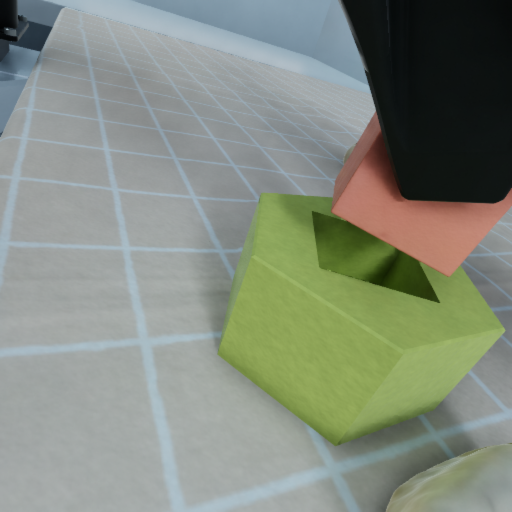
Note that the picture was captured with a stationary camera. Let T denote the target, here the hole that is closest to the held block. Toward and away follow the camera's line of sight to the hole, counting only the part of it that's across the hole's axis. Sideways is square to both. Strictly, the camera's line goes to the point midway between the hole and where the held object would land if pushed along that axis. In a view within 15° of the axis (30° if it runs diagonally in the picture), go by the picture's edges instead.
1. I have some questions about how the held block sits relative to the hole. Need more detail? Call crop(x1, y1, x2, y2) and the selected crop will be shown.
crop(250, 100, 500, 350)
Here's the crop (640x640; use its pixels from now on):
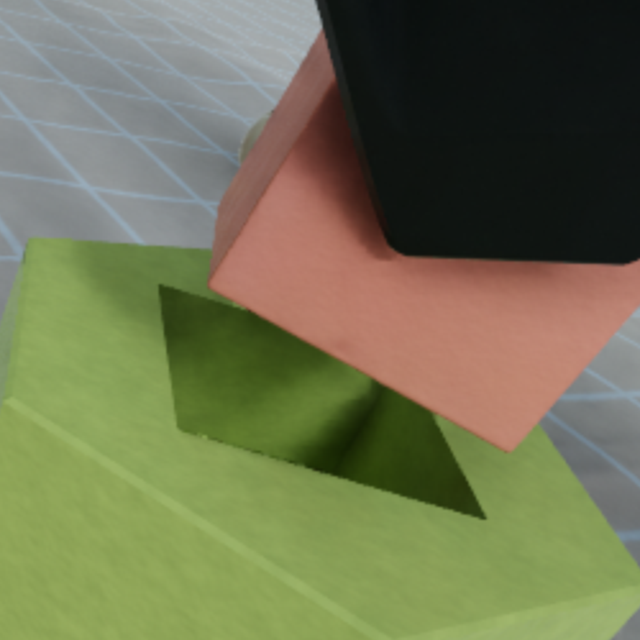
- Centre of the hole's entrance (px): [305, 388]
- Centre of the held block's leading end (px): [343, 315]
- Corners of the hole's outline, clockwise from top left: [157, 282], [402, 358], [490, 522], [175, 429]
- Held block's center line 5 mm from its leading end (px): [369, 279]
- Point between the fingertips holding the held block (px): [532, 121]
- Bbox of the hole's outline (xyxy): [157, 282, 490, 522]
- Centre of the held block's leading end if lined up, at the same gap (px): [345, 315]
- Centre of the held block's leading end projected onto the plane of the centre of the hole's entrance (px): [303, 389]

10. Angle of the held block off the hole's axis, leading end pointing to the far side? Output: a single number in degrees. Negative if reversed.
-6

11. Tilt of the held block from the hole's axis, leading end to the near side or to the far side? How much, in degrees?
6° to the near side

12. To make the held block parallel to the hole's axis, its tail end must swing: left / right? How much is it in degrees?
6° left

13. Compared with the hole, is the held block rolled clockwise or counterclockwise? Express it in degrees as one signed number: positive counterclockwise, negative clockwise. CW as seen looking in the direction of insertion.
-11

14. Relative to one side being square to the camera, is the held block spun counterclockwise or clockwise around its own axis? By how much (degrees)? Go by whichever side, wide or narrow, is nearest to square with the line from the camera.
14° counterclockwise
